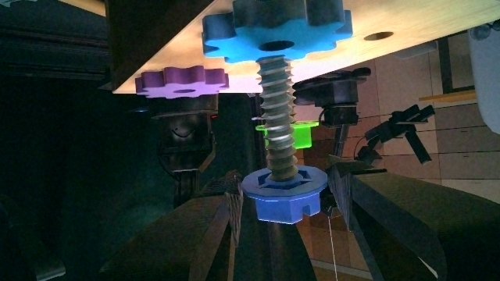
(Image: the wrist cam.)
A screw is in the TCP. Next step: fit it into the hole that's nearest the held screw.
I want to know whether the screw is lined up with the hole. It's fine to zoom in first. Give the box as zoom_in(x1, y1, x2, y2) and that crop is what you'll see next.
zoom_in(190, 20, 360, 190)
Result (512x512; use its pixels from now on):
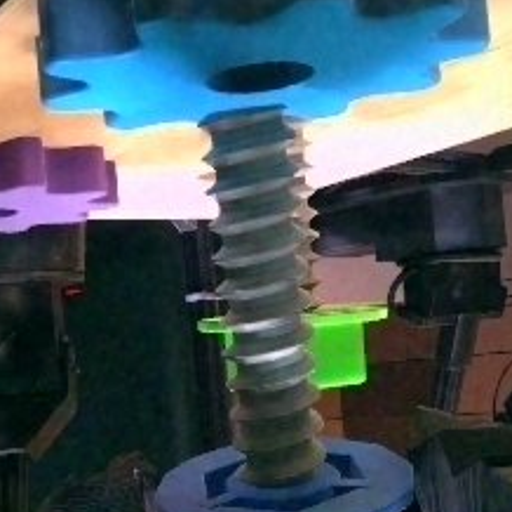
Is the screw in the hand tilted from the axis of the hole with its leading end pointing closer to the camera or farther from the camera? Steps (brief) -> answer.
If it were straight, the screw would be seen about 76° from end-on
It's seen about 91° from end-on
Its back end leans 91 - 76 = 15° farther from the camera, so its leading end points closer to the camera
=> closer
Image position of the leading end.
[240, 107]
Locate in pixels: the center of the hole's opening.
[259, 79]
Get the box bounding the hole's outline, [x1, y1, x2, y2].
[205, 62, 314, 94]
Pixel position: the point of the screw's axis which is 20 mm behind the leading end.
[257, 274]
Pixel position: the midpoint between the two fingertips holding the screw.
[275, 449]
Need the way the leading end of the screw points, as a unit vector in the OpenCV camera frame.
[-0.12, -0.96, -0.24]
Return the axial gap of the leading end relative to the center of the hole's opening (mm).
3.9
